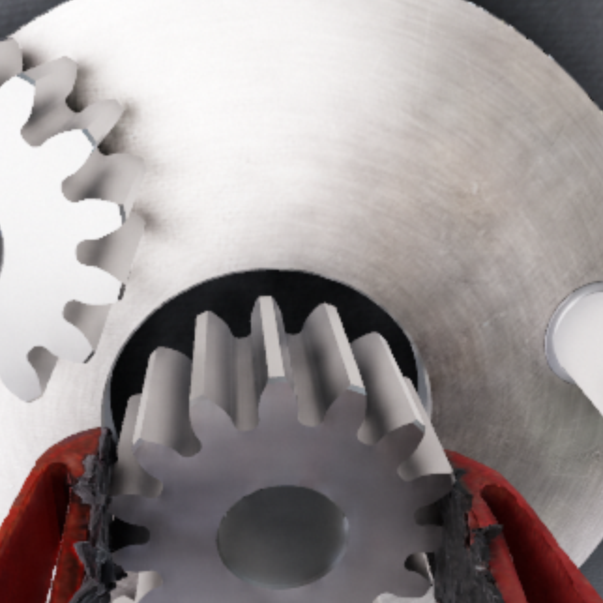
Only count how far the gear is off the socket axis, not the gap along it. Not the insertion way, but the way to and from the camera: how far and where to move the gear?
2.7 mm farther from the camera

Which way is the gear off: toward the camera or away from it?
Toward the camera, 2.7 mm.
